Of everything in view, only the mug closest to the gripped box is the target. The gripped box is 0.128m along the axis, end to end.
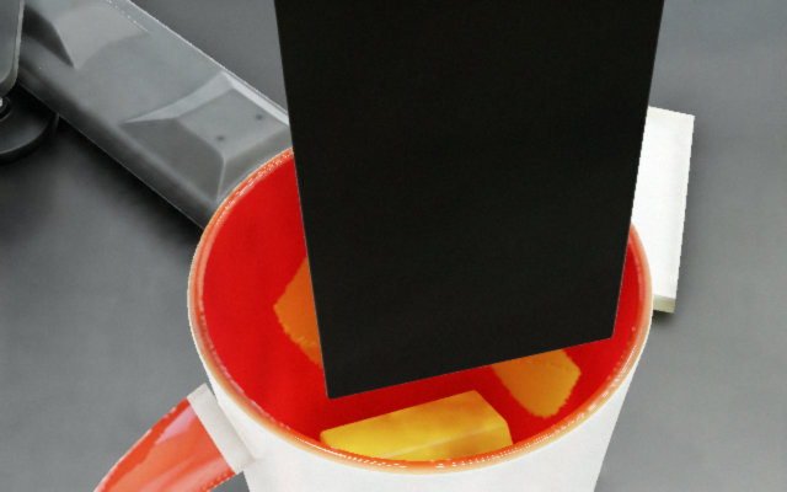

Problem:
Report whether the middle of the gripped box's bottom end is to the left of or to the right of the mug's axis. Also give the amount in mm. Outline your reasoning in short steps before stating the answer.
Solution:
Bottom at [452, 309], mug at [419, 274]
Gap along the axis ≈ 1.8 mm
Pushed straight in, it lands at [451, 315]
Its miss has a component of 32.6 px to the right
Scale that way ≈ 5.24 px/mm
Offset = 32.6 / 5.24 = 6.2 mm
Answer: right, 6.2 mm

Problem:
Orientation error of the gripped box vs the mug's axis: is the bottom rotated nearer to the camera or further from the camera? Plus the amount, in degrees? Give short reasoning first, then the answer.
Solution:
Bottom at [452, 309]
50 mm back along its center line: [459, 123]
If it were straight, that would be at [455, 116]
The difference has a component of 6.9 px nearer to the camera
At about 4.32 px/mm, that's 6.9 / 4.32 = 1.6 mm
Its tail end leans asin(1.6 / 50) = 2° that way, so its bottom points further from the camera
Answer: further, 2°

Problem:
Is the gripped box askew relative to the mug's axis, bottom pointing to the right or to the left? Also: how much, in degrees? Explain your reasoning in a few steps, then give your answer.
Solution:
Bottom at [452, 309]
50 mm back along its center line: [459, 123]
If it were straight, that would be at [455, 116]
The difference has a component of 3.8 px to the right
At about 6.21 px/mm, that's 3.8 / 6.21 = 0.6 mm
Its tail end leans asin(0.6 / 50) = 1° that way, so its bottom points to the left
Answer: left, 1°

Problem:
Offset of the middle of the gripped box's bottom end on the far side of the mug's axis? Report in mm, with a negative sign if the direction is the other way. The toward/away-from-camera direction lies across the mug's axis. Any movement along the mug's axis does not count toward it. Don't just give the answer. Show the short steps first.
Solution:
Bottom at [452, 309], mug at [419, 274]
Gap along the axis ≈ 1.8 mm
Pushed straight in, it lands at [451, 315]
Its miss has a component of 41.2 px nearer to the camera
Scale that way ≈ 4.07 px/mm
Offset = 41.2 / 4.07 = 10.1 mm
Answer: -10.1
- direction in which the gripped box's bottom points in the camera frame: [0.01, 0.63, 0.77]
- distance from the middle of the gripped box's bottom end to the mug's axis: 11.9 mm
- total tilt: 2°
